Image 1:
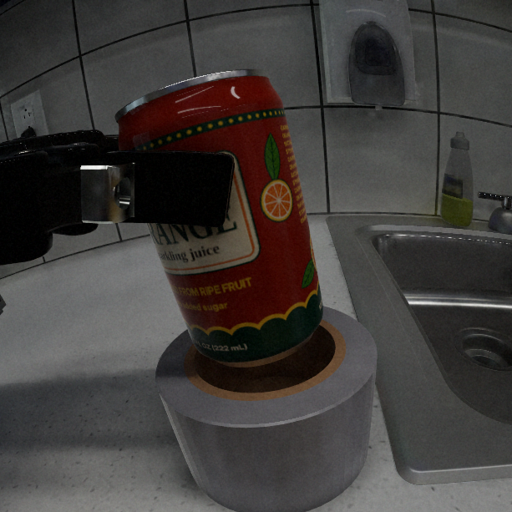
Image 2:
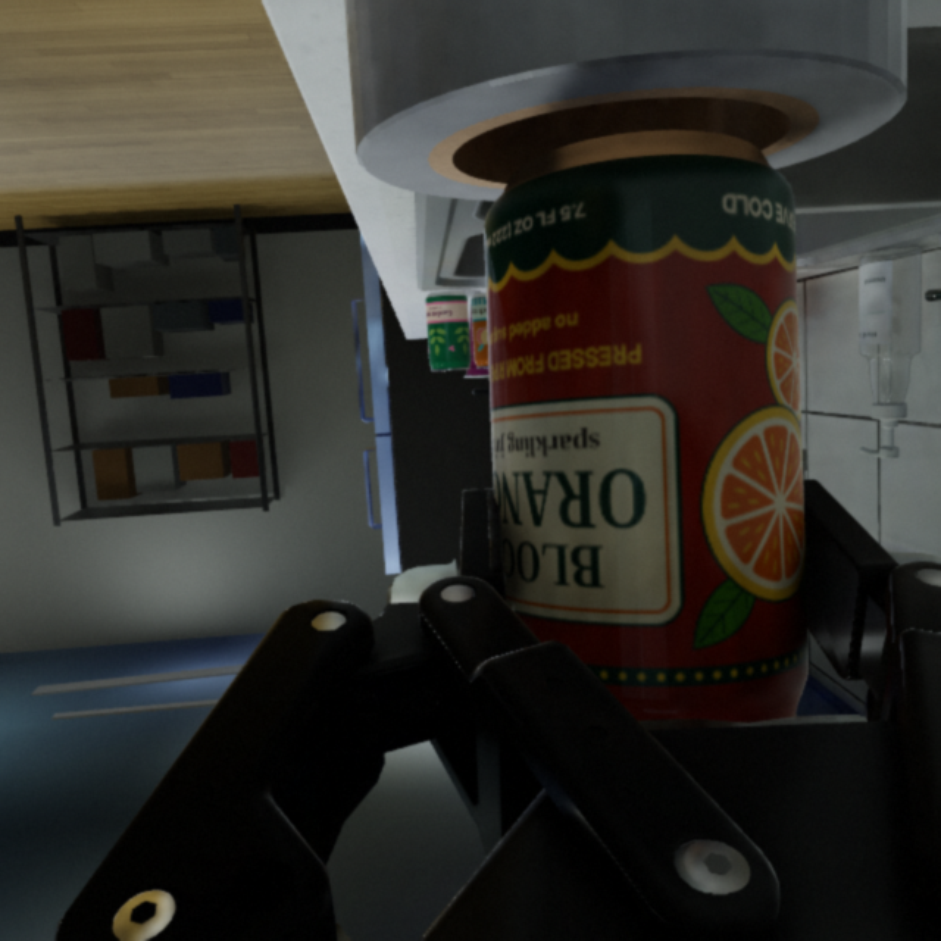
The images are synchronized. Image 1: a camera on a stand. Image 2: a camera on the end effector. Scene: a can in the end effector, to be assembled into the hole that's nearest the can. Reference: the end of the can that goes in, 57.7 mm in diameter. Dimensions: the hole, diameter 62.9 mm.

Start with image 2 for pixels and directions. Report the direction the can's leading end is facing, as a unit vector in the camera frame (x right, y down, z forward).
[-0.04, -1.00, -0.01]
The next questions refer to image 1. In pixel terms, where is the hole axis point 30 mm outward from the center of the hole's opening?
[255, 285]
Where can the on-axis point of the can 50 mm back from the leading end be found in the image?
[229, 227]
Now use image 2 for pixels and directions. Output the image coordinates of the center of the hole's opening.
[615, 150]
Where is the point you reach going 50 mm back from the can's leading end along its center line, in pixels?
[640, 437]
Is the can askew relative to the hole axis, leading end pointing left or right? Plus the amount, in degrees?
0°
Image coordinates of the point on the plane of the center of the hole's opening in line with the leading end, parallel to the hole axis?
[631, 148]
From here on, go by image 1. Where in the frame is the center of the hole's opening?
[263, 348]
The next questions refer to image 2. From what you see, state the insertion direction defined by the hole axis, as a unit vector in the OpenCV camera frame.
[-0.06, -0.99, -0.13]
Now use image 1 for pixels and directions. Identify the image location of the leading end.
[261, 334]
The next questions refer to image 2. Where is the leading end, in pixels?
[632, 177]
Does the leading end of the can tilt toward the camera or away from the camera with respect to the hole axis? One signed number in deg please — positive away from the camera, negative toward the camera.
+7
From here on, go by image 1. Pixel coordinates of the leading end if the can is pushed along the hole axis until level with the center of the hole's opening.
[262, 344]
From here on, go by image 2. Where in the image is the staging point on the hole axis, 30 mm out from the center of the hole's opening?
[621, 308]
